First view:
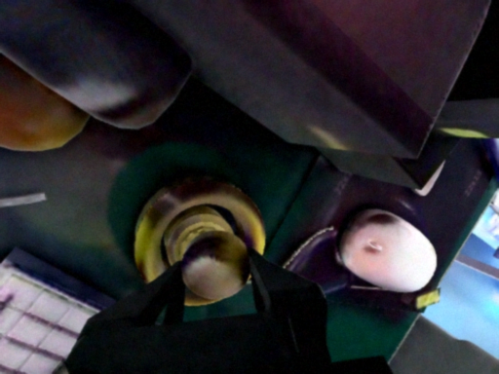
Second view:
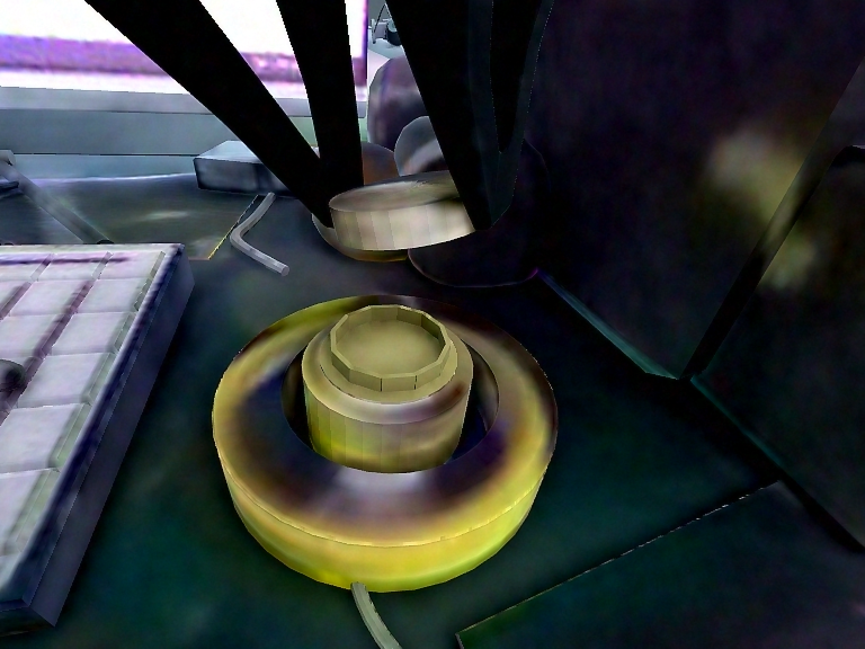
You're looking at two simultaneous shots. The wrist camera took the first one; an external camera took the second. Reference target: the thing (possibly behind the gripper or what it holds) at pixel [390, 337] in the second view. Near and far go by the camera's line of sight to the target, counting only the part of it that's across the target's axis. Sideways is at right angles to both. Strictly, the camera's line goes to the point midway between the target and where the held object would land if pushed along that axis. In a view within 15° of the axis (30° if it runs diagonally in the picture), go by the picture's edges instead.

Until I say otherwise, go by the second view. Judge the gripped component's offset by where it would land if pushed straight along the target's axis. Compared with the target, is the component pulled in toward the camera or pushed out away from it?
Pushed out
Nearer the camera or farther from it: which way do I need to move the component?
Nearer the camera.
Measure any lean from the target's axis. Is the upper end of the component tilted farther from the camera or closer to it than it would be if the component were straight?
farther
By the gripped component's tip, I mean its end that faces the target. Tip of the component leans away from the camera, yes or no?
No
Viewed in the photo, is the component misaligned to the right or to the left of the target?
Right
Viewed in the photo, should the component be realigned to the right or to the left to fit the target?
Left
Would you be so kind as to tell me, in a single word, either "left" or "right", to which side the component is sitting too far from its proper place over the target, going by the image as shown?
right
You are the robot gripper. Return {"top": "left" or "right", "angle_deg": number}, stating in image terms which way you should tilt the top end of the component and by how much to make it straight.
{"top": "right", "angle_deg": 13.4}
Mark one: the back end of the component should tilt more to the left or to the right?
right
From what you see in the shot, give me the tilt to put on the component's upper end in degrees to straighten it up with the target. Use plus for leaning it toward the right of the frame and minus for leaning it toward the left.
13.4°
